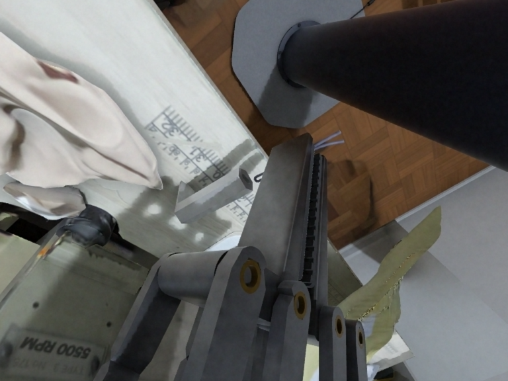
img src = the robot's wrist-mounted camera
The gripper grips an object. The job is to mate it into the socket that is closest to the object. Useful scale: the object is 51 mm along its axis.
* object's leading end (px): [254, 180]
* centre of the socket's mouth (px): [246, 179]
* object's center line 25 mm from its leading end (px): [292, 160]
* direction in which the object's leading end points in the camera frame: [-0.78, 0.40, 0.49]
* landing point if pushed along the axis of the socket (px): [248, 183]
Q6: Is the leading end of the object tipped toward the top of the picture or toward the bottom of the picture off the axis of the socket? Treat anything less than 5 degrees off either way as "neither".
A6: neither
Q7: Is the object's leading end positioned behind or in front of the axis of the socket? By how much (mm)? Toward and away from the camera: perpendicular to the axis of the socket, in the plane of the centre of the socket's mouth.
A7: 0 mm
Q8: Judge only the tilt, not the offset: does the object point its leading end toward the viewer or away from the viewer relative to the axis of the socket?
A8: away
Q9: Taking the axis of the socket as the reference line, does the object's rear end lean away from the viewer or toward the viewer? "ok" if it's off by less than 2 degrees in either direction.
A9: toward
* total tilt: 8 degrees
